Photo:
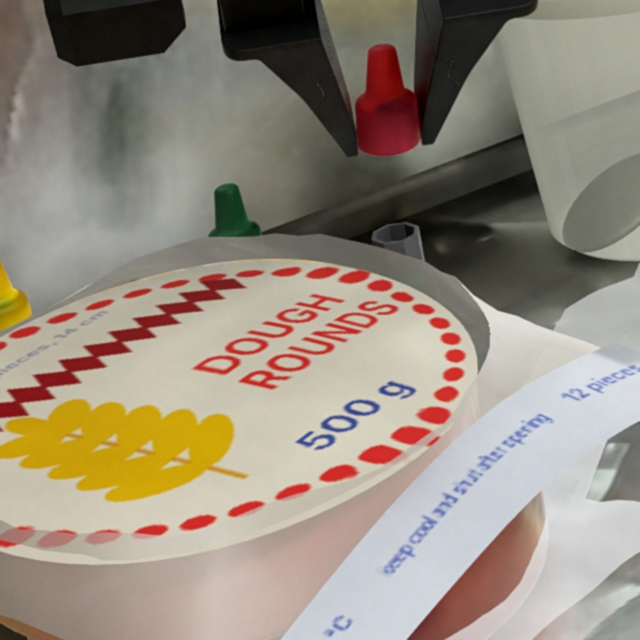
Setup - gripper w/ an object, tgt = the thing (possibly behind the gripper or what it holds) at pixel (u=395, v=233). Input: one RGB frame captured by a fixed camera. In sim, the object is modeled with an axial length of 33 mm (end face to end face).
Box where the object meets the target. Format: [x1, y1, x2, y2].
[230, 40, 570, 380]
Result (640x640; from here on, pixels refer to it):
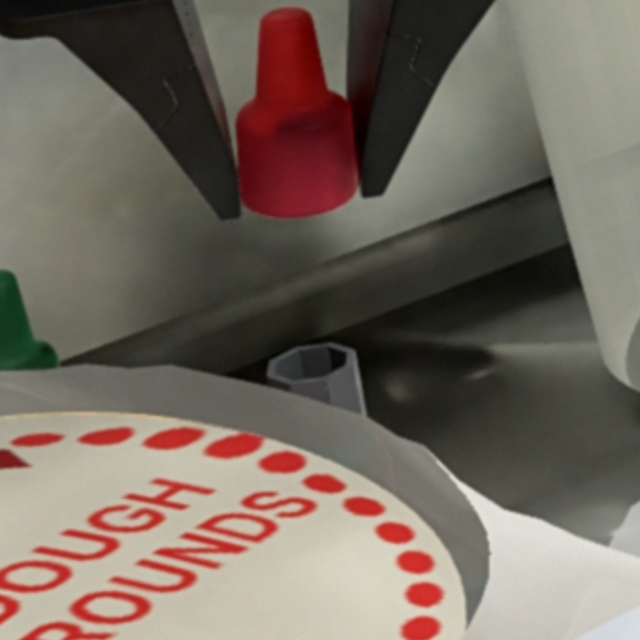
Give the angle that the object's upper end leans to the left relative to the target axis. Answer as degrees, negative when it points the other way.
-3
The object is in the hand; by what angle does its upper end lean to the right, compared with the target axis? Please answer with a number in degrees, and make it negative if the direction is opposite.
3
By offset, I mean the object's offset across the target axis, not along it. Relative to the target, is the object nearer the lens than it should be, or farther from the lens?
Nearer
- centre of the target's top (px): [310, 363]
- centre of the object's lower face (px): [299, 197]
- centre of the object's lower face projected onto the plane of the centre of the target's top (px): [331, 376]
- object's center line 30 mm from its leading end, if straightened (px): [270, 34]
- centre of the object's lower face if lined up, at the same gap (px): [278, 186]
